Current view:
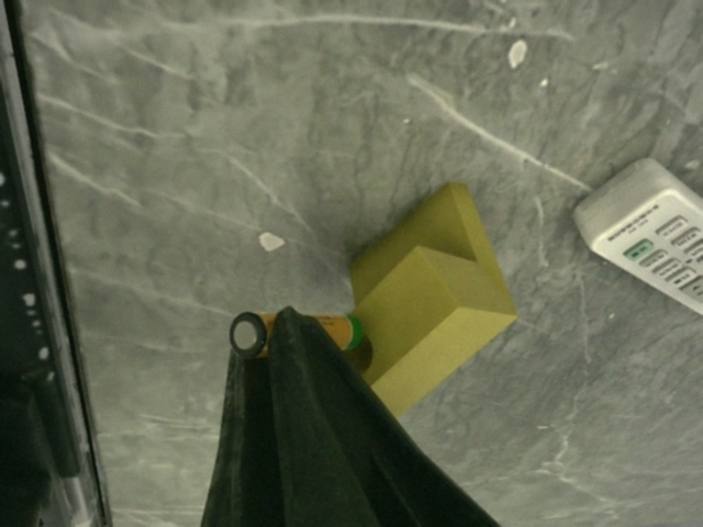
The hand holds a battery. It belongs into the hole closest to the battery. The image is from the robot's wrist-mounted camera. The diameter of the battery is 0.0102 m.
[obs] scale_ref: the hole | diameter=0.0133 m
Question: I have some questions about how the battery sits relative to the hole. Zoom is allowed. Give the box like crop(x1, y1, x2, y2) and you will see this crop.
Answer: crop(270, 280, 420, 430)
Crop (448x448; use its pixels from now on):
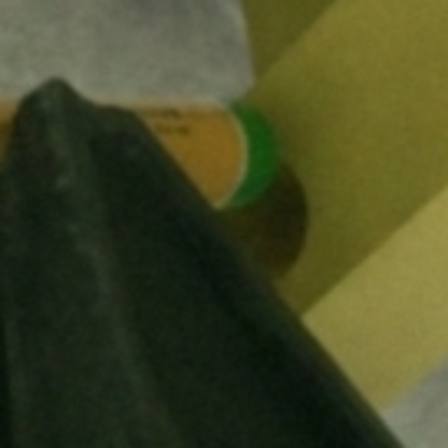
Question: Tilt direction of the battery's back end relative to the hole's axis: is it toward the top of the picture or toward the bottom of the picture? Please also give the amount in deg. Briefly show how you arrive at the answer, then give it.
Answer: Leading end at (239, 151)
10 mm back along its center line: (181, 154)
If it were straight, that would be at (168, 146)
The difference has a component of 7.2 px toward the bottom of the picture
At about 11.14 px/mm, that's 7.2 / 11.14 = 0.6 mm
Its back end leans asin(0.6 / 10) = 3° that way, so its leading end points toward the top of the picture
Final answer: 3 degrees down
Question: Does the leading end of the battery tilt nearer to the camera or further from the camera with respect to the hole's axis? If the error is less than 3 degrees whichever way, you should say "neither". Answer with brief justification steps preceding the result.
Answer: If it were straight, the battery would be seen about 40° from end-on
It's seen about 31° from end-on
Its back end leans 40 - 31 = 9° nearer to the camera, so its leading end points further from the camera
Final answer: Further
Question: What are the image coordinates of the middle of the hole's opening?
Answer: (252, 218)
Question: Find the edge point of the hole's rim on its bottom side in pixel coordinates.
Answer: (249, 289)
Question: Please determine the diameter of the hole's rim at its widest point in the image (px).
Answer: 141
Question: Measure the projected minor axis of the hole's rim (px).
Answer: 108
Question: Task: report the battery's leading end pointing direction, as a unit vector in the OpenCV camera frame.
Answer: [0.52, 0.08, 0.85]
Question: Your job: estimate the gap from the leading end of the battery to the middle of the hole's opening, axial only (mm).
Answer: 2.4
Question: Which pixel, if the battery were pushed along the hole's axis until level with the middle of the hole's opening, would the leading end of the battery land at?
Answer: (255, 153)
